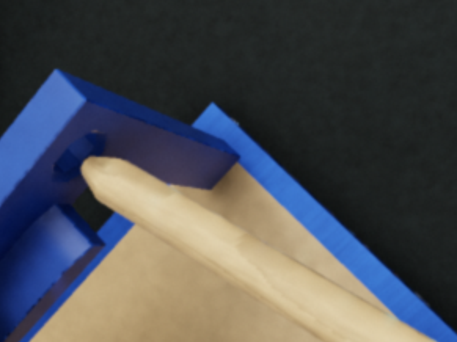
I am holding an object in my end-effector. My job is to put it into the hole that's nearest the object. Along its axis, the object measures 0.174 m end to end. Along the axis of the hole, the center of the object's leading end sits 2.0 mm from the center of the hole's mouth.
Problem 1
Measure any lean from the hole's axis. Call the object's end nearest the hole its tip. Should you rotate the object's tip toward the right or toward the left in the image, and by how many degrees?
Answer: Toward the right, 13°

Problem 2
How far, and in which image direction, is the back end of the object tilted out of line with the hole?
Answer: 13° to the right

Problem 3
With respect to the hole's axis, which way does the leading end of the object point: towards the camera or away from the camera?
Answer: away

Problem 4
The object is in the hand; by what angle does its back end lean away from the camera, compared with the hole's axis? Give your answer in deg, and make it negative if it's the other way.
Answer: -10

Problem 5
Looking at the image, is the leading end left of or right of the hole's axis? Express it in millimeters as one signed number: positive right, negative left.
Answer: 0.0

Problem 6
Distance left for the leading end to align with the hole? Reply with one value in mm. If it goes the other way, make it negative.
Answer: 0.0

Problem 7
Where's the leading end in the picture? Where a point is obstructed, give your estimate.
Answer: x=86, y=164

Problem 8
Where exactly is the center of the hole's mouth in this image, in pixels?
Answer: x=79, y=156

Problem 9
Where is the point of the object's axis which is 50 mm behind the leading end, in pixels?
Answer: x=339, y=318

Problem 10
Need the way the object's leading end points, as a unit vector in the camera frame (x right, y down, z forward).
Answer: [-0.79, -0.48, 0.39]

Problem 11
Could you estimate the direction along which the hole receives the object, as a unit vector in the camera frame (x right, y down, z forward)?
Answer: [-0.67, -0.70, 0.25]

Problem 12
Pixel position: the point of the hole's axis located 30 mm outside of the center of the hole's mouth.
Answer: x=194, y=279

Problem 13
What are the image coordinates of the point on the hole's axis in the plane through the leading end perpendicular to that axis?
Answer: x=86, y=164

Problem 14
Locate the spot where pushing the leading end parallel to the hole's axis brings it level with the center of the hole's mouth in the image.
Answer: x=79, y=157
